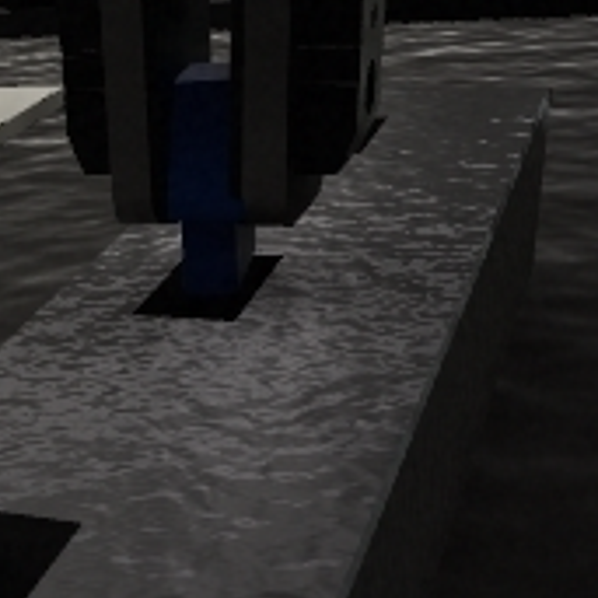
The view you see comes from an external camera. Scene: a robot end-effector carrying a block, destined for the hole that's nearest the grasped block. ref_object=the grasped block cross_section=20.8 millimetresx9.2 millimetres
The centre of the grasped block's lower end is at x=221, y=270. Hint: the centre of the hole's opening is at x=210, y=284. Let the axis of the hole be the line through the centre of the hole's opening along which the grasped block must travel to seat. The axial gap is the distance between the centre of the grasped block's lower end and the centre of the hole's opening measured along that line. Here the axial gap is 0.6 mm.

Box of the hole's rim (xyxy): [130, 251, 284, 322]
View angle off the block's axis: 70°
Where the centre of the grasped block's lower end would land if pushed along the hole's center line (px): x=221, y=275
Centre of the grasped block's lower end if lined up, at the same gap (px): x=210, y=279
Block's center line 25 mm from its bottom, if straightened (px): x=220, y=74
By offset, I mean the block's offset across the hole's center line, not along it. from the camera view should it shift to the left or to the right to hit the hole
to the left
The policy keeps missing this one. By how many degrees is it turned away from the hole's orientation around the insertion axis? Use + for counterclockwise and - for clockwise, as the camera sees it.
7°
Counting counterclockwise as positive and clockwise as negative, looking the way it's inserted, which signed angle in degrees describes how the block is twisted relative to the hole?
7°
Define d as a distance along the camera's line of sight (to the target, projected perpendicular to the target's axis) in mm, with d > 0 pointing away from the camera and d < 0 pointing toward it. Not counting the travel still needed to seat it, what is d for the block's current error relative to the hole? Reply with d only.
3.4
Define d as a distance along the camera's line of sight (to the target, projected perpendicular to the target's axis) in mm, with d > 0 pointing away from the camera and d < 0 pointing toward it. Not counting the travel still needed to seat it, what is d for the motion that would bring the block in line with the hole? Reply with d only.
-3.4
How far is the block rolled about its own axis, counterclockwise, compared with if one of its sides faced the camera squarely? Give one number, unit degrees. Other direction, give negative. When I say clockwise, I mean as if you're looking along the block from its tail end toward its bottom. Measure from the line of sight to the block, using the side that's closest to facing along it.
-9
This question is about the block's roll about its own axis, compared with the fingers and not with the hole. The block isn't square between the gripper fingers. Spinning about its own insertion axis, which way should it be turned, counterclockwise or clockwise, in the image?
clockwise
